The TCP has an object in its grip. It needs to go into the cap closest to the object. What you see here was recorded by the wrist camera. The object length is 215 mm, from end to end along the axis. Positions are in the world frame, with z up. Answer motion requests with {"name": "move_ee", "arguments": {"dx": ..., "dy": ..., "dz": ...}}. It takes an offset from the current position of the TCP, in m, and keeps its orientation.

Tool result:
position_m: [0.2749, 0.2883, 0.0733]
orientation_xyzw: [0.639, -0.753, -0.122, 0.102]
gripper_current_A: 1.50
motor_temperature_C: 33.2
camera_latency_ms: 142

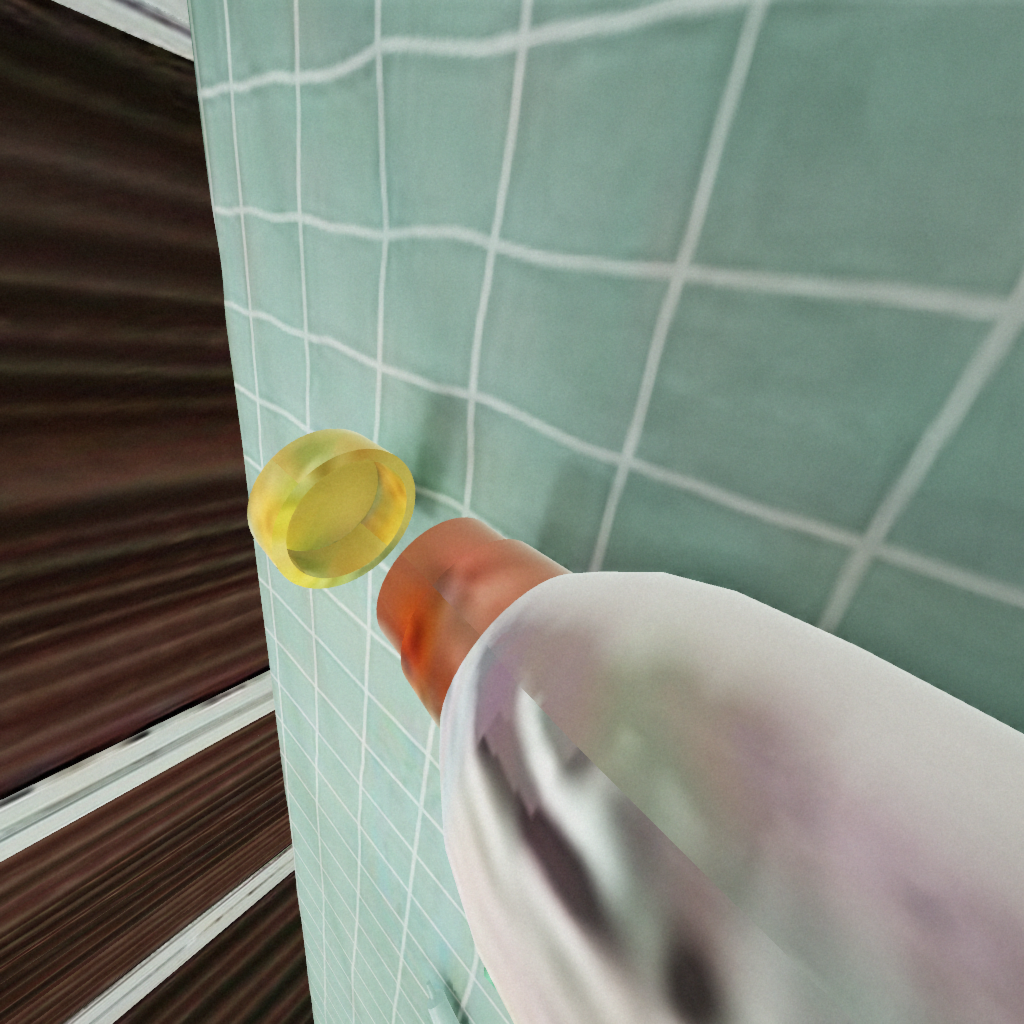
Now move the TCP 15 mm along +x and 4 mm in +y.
{"name": "move_ee", "arguments": {"dx": 0.0150, "dy": 0.0040, "dz": 0.0000}}
